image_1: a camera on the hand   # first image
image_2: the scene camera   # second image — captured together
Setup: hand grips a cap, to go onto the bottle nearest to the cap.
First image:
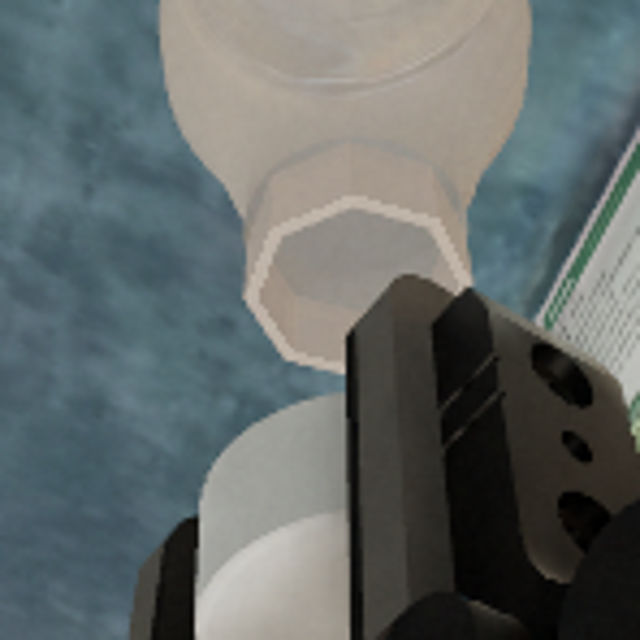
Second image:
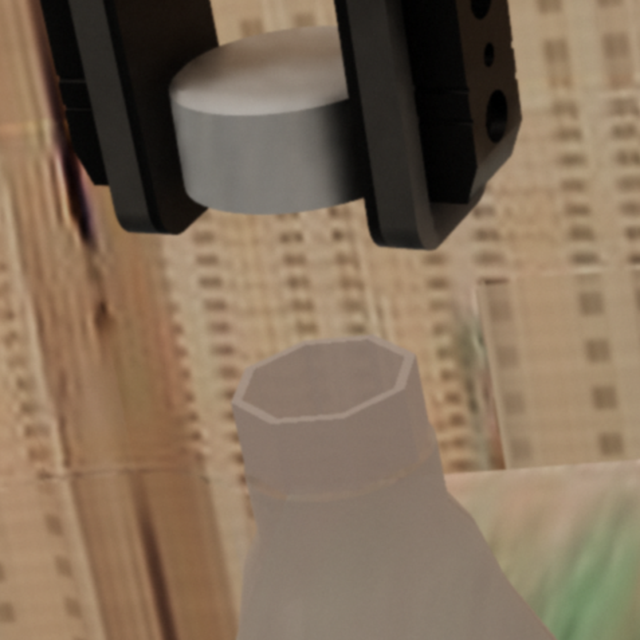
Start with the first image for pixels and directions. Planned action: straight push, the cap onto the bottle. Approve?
Not yet. Swing the cap's rear end 3.1° toward the viewer, pivoting on its leading end. Move the cap 3 mm toward the viewer. Then slide it straight on.
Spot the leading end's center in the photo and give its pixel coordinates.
(365, 508)
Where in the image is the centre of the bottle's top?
(359, 291)
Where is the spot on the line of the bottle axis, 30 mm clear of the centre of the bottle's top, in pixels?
(369, 487)
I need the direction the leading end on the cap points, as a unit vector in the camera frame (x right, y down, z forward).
[-0.12, -0.65, 0.75]
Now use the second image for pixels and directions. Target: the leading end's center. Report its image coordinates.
(302, 167)
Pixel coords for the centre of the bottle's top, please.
(323, 378)
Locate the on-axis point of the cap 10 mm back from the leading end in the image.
(291, 93)
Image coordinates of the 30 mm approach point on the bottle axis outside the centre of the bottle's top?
(280, 170)
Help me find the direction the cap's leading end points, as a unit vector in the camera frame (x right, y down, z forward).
[0.16, 0.90, 0.41]
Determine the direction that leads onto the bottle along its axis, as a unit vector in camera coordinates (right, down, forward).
[0.21, 0.88, 0.43]
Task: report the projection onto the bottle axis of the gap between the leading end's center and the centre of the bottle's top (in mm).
30 mm
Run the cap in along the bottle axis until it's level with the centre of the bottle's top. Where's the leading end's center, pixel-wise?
(344, 374)
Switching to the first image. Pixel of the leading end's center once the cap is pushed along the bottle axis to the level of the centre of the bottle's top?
(356, 312)
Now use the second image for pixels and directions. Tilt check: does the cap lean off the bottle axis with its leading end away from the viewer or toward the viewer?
toward
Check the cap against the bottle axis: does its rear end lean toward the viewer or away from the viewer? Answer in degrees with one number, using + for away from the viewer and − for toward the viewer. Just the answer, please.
1.6
